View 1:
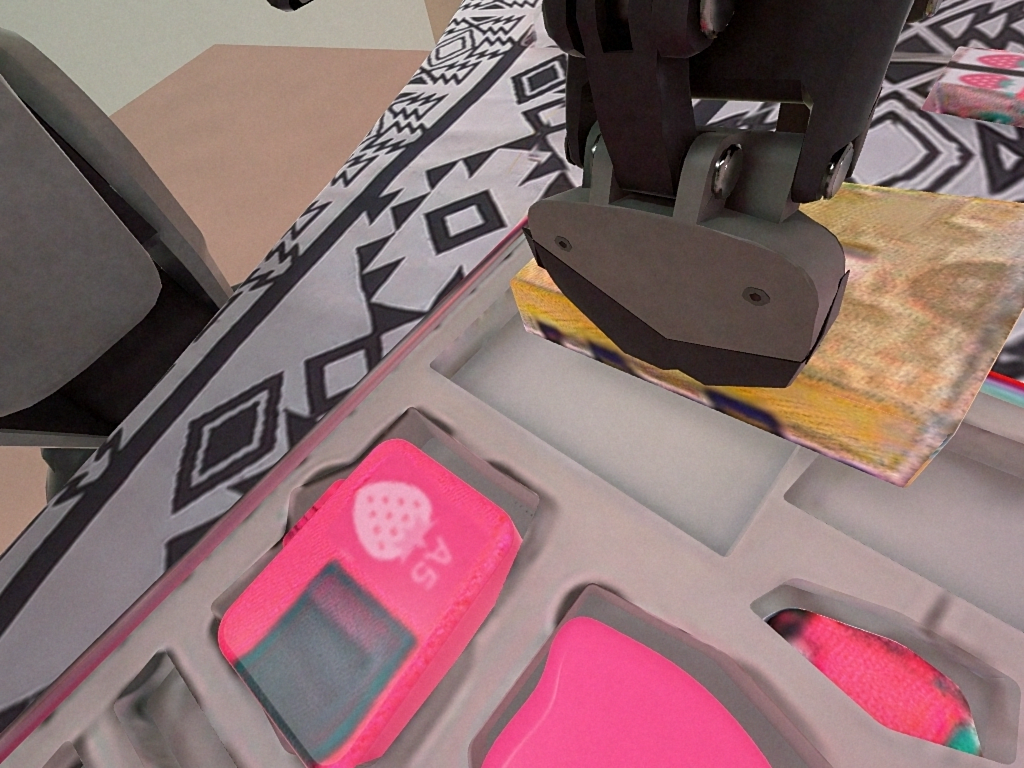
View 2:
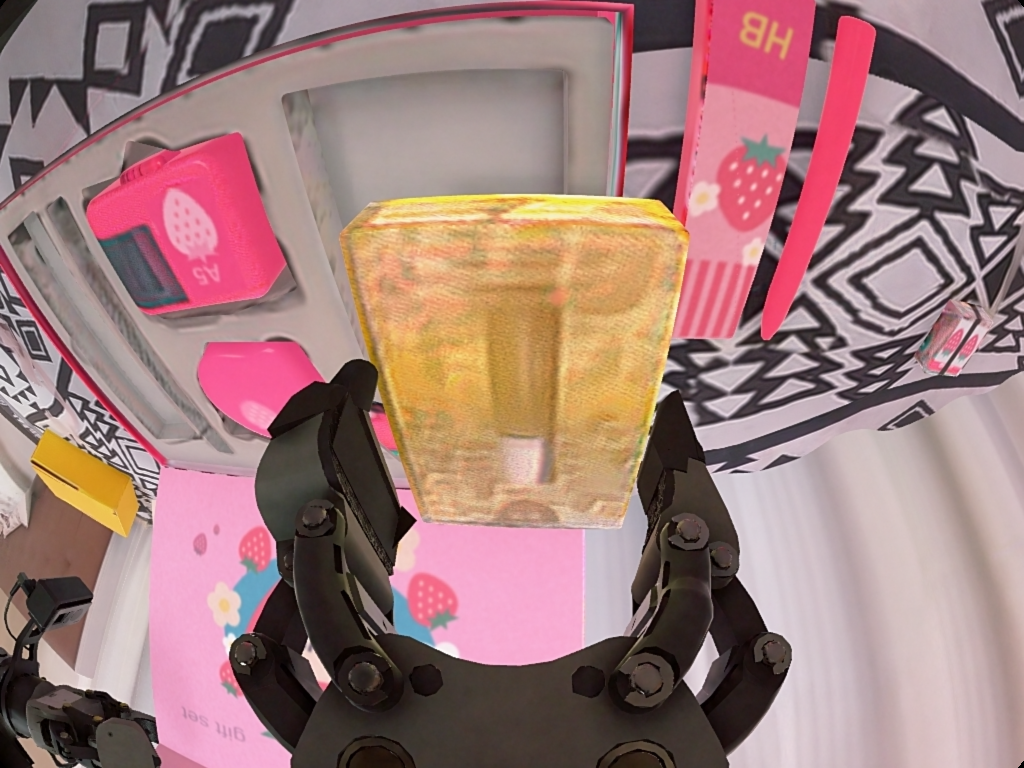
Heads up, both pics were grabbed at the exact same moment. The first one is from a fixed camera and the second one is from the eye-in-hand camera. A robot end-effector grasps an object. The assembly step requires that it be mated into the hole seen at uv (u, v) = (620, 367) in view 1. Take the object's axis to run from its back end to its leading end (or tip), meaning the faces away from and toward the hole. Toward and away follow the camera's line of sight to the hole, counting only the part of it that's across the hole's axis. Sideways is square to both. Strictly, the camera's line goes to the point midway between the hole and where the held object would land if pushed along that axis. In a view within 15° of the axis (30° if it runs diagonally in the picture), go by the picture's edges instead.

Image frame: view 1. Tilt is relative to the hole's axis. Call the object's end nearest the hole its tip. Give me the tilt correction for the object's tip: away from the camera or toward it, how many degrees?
Away from the camera, 4°

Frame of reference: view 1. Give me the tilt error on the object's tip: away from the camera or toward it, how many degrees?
Toward the camera, 4°

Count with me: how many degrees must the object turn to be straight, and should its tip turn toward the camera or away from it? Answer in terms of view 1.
4 degrees, away from the camera.

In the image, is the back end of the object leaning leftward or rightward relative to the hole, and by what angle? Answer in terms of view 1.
Leftward, 8°

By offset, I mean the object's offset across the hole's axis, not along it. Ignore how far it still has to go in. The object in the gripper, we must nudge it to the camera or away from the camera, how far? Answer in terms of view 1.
To the camera, 14.7 mm.

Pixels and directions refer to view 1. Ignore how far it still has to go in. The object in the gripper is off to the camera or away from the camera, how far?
Away from the camera, 14.7 mm.

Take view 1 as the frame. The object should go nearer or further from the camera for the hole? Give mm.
Nearer, 14.7 mm.

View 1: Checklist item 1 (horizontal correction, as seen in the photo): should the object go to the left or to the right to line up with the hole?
Left

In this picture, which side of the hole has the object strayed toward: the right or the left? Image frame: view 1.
It has strayed toward the right.

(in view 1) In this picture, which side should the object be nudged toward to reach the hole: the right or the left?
It should be nudged toward the left.
